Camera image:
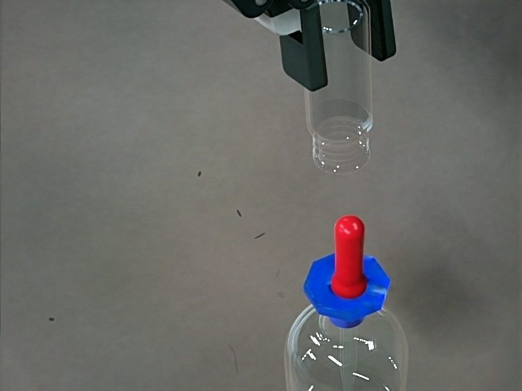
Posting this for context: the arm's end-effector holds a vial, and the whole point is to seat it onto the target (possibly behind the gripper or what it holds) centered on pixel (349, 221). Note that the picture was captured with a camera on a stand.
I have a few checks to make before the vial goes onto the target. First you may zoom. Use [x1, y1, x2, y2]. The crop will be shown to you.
[260, 100, 430, 270]
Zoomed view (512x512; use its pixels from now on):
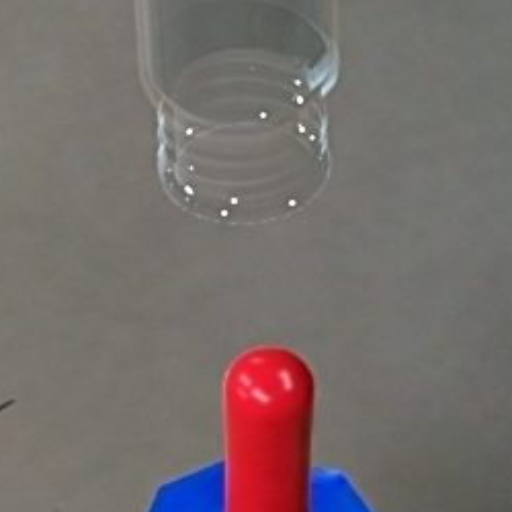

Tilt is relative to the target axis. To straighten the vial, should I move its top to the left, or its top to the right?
Top to the right

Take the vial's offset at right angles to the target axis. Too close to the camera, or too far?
Too far.

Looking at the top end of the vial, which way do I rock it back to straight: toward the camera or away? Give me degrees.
Toward the camera, 6.4°

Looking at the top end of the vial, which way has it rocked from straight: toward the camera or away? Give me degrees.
Away from the camera, 6.4°

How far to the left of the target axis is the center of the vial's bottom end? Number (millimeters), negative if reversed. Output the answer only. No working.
+3.6

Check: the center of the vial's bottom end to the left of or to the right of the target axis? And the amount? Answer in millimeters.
left, 3.6 mm
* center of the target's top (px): [269, 365]
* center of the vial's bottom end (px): [244, 170]
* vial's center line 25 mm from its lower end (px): [237, 27]
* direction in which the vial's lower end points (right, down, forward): [0.07, 0.74, 0.67]
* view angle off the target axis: 40.6°
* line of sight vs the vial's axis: 49.2°
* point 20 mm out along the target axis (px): [270, 269]
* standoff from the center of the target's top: 34.4 mm
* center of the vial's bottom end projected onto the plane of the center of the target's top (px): [243, 337]
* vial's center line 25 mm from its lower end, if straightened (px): [245, 41]
